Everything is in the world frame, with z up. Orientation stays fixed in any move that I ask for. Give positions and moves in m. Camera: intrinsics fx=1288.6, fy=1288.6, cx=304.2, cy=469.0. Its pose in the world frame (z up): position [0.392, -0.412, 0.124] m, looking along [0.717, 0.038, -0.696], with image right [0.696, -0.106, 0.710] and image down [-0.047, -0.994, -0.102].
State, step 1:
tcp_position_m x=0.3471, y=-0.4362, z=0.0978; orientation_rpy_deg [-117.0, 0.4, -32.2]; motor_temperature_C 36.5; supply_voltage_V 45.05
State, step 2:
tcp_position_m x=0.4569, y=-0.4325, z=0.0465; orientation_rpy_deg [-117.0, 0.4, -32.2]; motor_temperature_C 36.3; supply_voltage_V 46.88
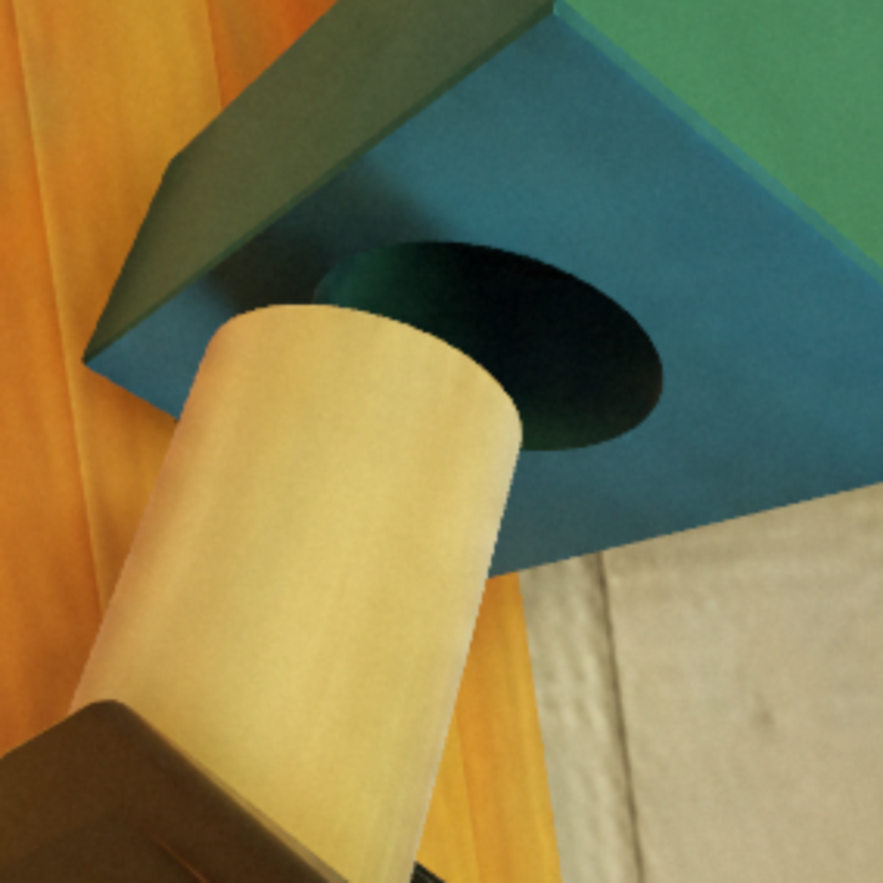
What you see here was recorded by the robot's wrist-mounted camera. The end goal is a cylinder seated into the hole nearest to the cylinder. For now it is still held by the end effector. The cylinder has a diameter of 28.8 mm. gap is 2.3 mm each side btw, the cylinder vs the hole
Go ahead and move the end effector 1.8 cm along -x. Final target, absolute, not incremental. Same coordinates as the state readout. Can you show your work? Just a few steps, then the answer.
Now at x=0.4569, y=-0.4325, z=0.0465
Move by x=-0.0180, y=0.0000, z=0.0000
x: 0.4569 - 0.0180 = 0.4389
y: -0.4325 + 0.0000 = -0.4325
z: 0.0465 + 0.0000 = 0.0465
So: x=0.4389, y=-0.4325, z=0.0465
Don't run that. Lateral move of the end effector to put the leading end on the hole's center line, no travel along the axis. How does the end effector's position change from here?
x=0.0073, y=-0.0048, z=0.0042
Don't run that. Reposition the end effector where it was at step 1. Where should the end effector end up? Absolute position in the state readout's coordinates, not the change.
x=0.3471, y=-0.4362, z=0.0978
